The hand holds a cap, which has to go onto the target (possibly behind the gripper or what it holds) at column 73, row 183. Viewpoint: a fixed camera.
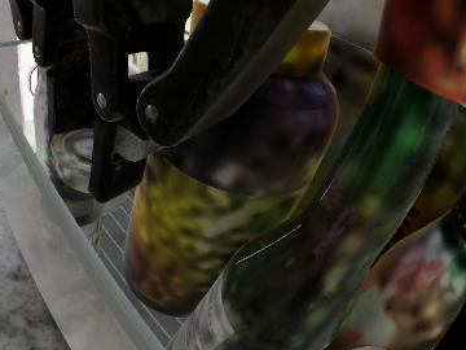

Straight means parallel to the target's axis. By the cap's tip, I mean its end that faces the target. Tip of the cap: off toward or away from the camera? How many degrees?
Toward, 3°
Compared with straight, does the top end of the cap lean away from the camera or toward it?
away
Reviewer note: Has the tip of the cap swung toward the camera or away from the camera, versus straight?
The tip has swung 3° toward the camera.
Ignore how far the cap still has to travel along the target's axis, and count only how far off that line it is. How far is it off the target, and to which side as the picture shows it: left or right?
7 mm to the right
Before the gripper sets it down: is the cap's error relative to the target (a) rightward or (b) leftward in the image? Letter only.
a
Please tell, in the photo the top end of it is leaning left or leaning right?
right
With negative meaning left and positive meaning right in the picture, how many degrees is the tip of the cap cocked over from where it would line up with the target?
-7°
